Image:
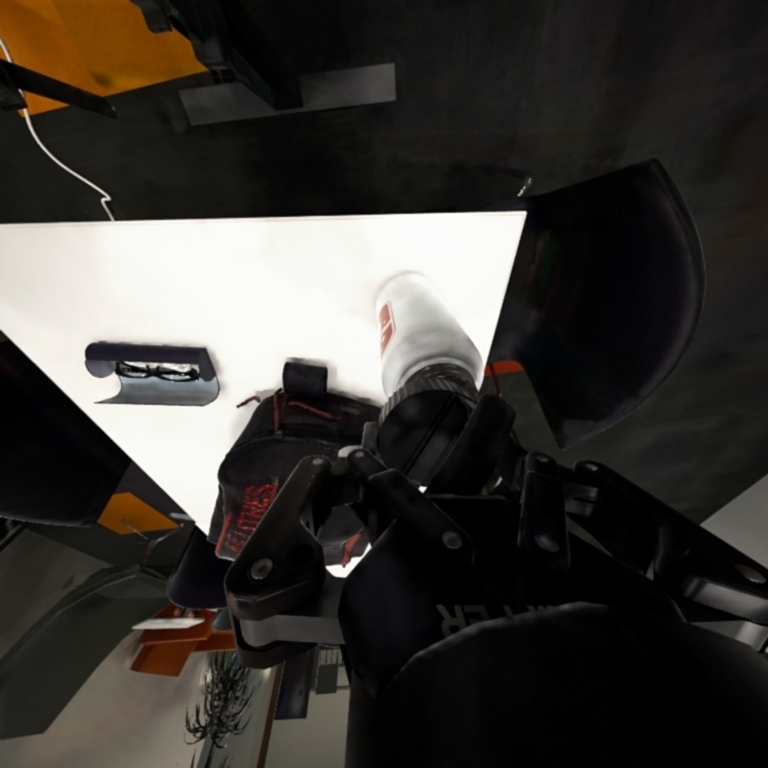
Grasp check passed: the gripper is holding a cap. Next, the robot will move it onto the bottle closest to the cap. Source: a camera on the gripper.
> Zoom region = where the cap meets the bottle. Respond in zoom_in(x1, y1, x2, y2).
zoom_in(310, 300, 540, 530)
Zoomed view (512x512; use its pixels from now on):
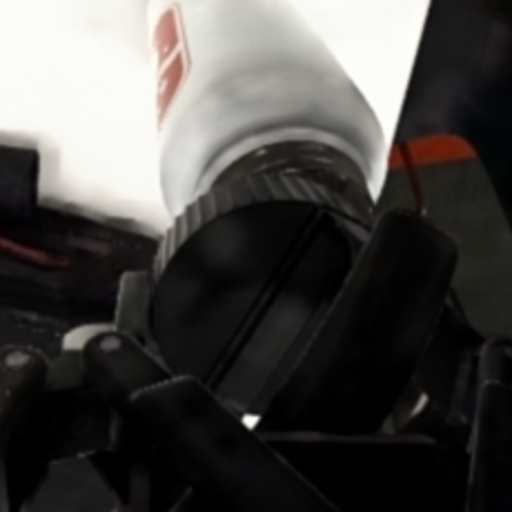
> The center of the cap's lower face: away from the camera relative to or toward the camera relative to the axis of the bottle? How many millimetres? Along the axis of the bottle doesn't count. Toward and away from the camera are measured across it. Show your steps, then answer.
Leading end at (263,276), bottle at (293,235)
Gap along the axis ≈ 22.6 mm
Pushed straight on, it lands at (251,228)
Its miss has a component of 18.4 px toward the camera
Scale that way ≈ 2.11 px/mm
Offset = 18.4 / 2.11 = 8.7 mm
Answer: Toward, 8.7 mm
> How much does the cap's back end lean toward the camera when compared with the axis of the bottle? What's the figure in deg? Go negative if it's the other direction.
+17
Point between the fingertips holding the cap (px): (264,291)
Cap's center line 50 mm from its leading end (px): (300,384)
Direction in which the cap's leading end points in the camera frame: [0.00, -0.34, 0.94]
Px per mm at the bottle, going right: 2.9
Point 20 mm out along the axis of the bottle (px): (307,277)
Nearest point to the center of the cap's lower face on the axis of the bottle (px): (309,283)
